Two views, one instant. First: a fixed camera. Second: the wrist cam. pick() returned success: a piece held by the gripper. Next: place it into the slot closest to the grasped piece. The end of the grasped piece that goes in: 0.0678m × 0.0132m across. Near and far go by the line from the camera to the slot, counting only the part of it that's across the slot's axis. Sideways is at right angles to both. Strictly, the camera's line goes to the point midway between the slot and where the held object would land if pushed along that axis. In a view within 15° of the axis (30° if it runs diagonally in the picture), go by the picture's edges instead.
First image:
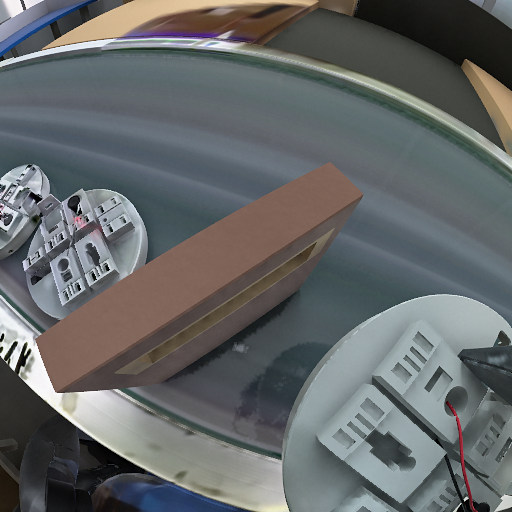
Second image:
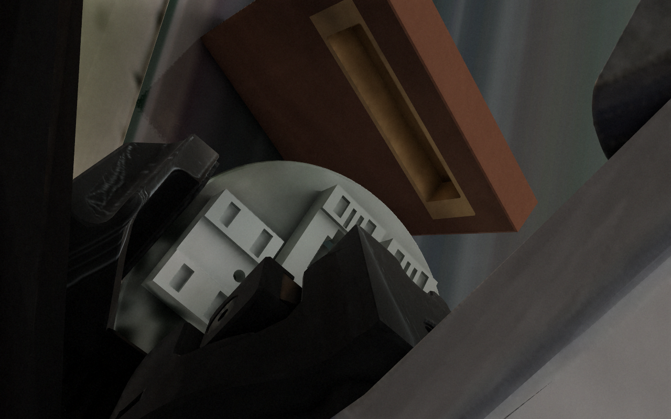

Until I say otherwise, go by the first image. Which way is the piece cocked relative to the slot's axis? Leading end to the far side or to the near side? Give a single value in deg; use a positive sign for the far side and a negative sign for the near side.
3
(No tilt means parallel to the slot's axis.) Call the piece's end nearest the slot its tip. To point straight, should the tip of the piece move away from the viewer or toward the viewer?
toward
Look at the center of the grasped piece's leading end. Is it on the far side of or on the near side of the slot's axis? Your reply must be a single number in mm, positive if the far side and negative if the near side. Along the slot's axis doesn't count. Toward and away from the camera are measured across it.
-1
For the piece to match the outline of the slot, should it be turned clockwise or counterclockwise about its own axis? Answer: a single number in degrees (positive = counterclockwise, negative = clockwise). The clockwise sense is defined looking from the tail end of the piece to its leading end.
-8
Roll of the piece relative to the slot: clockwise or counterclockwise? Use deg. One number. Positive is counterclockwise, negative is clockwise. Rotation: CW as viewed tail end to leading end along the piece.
8
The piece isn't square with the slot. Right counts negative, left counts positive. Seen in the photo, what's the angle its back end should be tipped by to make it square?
8°
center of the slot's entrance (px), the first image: (233, 305)
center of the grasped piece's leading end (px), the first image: (331, 350)
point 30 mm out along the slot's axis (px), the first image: (286, 377)
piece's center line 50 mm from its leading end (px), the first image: (427, 438)
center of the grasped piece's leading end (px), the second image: (377, 212)
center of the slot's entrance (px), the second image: (395, 120)
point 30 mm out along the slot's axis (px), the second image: (345, 171)
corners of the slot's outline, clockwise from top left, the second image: (326, 37), (359, 21), (462, 198), (426, 202)
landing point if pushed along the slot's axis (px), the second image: (427, 155)
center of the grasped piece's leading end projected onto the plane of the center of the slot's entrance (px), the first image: (272, 275)
